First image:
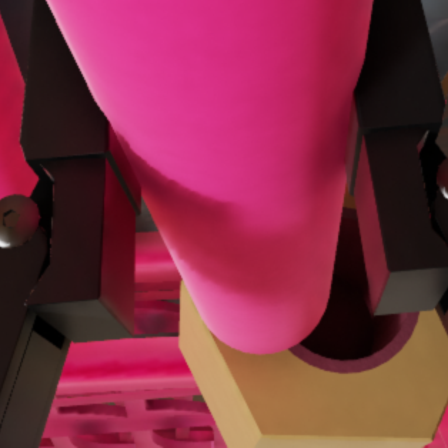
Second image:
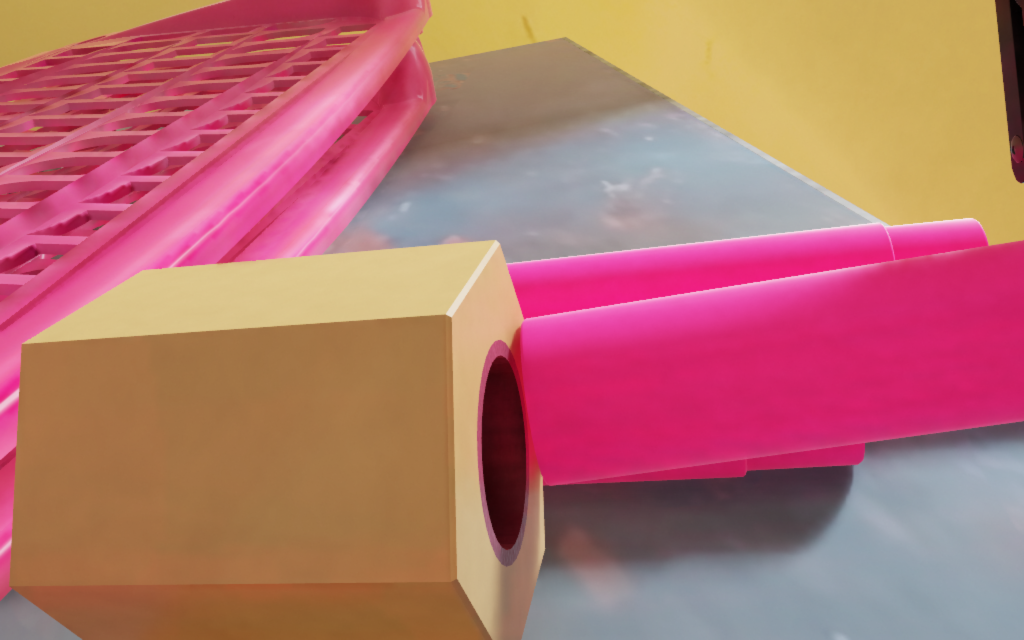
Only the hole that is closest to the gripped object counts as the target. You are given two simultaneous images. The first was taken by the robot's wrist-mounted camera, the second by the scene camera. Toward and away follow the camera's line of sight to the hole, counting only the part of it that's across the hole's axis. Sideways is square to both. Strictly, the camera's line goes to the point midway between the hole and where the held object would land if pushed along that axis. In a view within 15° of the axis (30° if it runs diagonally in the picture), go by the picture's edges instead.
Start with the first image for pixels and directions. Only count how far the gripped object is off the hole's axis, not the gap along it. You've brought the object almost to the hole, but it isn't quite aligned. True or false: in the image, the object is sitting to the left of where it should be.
True
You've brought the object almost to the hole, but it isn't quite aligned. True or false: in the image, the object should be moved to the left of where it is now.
False
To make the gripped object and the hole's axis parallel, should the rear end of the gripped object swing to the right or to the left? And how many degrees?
5° right
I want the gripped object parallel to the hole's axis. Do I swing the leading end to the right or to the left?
left
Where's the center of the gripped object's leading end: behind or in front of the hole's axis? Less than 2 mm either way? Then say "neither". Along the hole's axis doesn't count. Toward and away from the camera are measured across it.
in front
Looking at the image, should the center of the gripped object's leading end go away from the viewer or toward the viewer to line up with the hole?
away
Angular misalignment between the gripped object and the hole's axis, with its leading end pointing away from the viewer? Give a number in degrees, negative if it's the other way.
6
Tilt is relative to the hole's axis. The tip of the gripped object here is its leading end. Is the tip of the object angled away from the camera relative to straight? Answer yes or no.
yes
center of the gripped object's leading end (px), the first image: (261, 281)
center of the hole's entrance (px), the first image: (340, 285)
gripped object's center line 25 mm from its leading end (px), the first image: (256, 246)
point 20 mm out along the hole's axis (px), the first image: (359, 253)
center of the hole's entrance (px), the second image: (505, 451)
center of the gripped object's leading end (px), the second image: (535, 402)
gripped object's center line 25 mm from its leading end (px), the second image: (699, 377)
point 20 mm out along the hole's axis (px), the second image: (649, 445)
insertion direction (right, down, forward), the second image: [-0.97, 0.07, 0.22]
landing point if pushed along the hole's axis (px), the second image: (524, 402)
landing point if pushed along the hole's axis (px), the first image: (260, 284)
